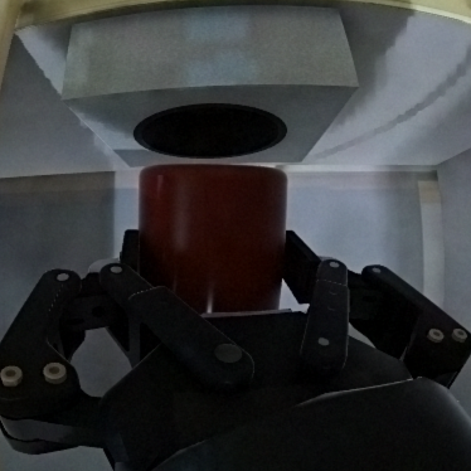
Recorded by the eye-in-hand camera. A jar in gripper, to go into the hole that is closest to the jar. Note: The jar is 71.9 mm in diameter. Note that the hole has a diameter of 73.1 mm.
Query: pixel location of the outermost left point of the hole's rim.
[142, 139]
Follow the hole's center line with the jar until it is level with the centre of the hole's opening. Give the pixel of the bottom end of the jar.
[212, 128]
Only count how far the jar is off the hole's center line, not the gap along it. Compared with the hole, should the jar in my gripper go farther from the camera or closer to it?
It should go farther from the camera.
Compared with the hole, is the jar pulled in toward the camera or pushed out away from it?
Pulled in
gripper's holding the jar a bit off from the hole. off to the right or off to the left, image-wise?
to the right
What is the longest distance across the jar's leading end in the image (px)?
142 px
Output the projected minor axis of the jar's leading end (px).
7 px
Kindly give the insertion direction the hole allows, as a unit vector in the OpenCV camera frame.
[0.00, -0.99, 0.16]
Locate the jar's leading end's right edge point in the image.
[283, 169]
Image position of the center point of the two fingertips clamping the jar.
[208, 241]
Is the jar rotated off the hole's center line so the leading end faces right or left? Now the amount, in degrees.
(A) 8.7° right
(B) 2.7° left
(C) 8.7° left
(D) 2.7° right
D
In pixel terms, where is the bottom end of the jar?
[213, 167]
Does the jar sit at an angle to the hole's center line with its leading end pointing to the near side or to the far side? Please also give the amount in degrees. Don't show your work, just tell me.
near side, 12.4°
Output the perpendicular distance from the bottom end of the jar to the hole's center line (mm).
11.4 mm
